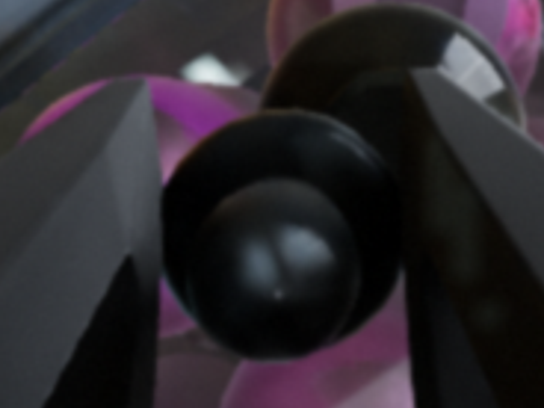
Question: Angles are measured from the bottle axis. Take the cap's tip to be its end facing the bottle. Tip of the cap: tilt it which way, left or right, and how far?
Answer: 3.8° to the right
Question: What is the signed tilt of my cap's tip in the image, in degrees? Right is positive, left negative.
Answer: -3.8°
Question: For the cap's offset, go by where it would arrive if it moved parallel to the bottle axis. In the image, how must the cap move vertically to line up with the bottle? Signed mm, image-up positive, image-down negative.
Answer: +6.6 mm
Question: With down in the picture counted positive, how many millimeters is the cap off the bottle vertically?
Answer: 6.6 mm
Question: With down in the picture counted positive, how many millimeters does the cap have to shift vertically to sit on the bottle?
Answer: -6.6 mm
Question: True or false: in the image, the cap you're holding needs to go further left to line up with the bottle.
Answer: False
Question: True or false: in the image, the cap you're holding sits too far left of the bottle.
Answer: True
